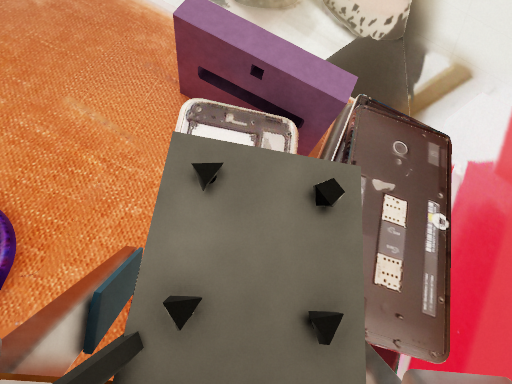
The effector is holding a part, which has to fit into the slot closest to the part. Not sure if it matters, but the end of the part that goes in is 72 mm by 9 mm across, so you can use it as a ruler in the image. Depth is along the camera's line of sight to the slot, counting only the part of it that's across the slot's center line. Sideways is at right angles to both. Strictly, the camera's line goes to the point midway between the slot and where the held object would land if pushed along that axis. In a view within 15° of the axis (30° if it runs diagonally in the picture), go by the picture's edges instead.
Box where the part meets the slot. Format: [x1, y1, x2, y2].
[110, 0, 310, 200]
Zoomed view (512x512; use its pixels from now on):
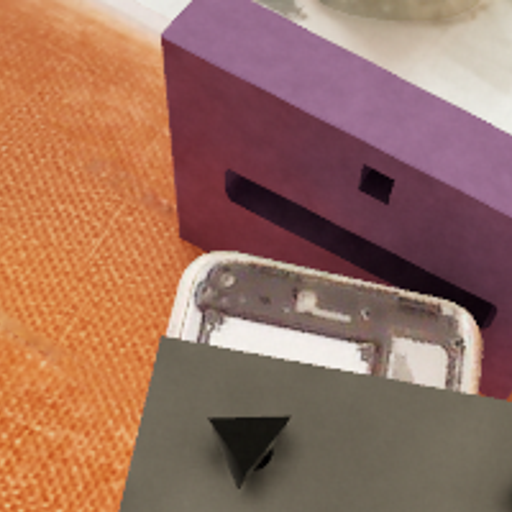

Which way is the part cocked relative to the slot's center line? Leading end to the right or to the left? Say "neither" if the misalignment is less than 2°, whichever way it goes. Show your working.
Leading end at (340, 283)
10 mm back along its center line: (333, 318)
If it were straight, that would be at (321, 313)
The difference has a component of 13.6 px to the right
At about 4.29 px/mm, that's 13.6 / 4.29 = 3.2 mm
Its tail end leans asin(3.2 / 10) = 19° that way, so its leading end points to the left
So: Left

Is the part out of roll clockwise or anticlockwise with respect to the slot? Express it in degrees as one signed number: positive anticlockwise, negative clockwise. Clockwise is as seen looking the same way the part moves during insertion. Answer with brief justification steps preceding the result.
Across its leading end, its midline runs from (213, 254) to (460, 310)
Matched to the slot, that would run from (213, 256) to (461, 308)
So it's rolled about 1° clockwise
So: -1
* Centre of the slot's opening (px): (359, 251)
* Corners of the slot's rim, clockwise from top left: (224, 166), (500, 308), (486, 332), (225, 198)
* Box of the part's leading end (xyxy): [213, 242, 466, 319]
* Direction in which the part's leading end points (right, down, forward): [0.13, -0.94, 0.32]
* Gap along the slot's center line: 9.2 mm
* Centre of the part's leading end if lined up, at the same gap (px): (342, 278)
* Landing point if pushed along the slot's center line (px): (356, 256)
